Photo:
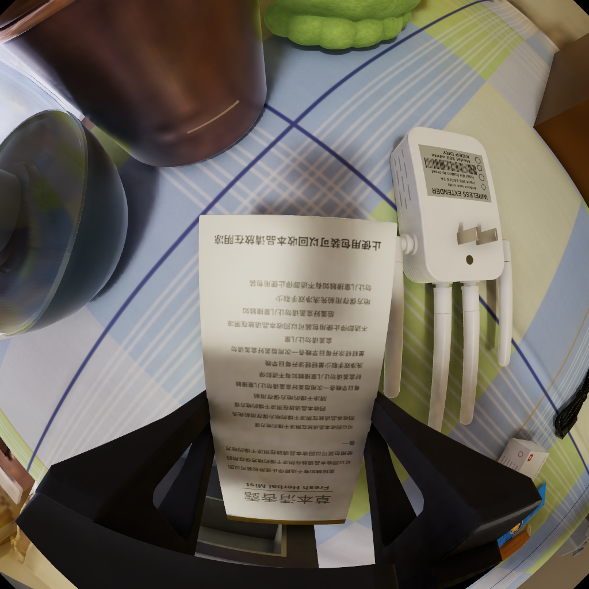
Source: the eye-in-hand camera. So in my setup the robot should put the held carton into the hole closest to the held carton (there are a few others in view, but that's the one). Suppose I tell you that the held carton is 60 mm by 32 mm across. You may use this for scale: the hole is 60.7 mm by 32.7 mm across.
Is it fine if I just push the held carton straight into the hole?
Not yet. Tilt the held carton's rear end 8 deg to the right and 11 deg further from the camera, pivoting on its leading end. Move the held carton 31 mm to the left and 17 mm nearer to the camera. Then slide it straight in.

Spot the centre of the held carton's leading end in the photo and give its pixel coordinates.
x=286, y=501

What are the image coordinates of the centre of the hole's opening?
x=223, y=521

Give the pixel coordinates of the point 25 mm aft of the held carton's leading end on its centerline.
x=287, y=474

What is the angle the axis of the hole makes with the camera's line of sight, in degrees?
41

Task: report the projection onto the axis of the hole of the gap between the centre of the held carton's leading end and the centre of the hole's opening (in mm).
9

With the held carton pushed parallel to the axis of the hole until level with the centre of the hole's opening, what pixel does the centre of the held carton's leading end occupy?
x=284, y=512

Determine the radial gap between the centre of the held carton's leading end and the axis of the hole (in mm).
35
